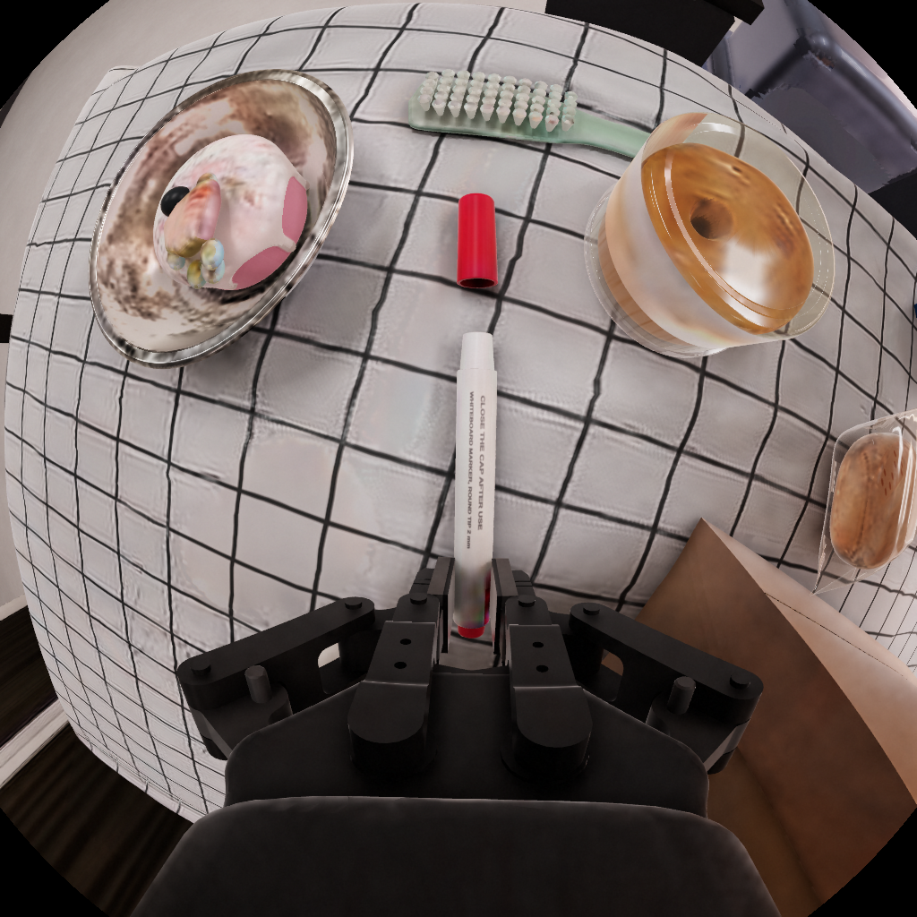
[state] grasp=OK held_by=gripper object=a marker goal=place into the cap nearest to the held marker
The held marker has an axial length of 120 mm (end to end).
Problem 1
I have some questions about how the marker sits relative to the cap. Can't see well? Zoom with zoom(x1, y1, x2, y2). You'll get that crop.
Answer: zoom(370, 190, 620, 440)
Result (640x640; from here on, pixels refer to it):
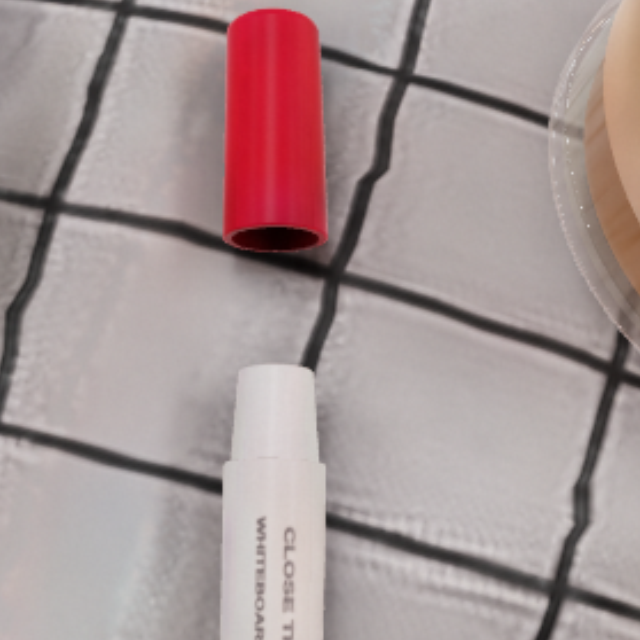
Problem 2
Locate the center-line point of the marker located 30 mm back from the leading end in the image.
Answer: (273, 573)
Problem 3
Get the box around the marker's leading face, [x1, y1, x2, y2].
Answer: [237, 362, 313, 379]
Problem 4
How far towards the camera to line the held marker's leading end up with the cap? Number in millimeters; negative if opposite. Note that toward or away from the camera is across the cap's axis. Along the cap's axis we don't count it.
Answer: -2.4
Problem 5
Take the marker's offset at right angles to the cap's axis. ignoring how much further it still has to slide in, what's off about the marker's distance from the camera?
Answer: it's too close
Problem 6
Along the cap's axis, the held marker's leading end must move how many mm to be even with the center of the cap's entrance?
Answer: 21.2 mm
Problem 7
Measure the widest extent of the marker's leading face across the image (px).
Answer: 76 px
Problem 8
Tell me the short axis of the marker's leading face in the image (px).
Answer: 17 px
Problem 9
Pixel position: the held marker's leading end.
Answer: (275, 371)
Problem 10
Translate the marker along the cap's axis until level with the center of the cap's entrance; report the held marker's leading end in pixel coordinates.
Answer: (275, 234)
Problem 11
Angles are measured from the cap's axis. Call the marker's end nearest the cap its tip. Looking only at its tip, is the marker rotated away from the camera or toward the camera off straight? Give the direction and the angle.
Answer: Away from the camera, 5°
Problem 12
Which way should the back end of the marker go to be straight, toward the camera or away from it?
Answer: Away from the camera, by 5°.
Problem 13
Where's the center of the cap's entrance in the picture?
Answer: (275, 239)
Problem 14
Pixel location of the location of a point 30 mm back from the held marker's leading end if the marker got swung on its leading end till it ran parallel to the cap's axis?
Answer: (276, 573)
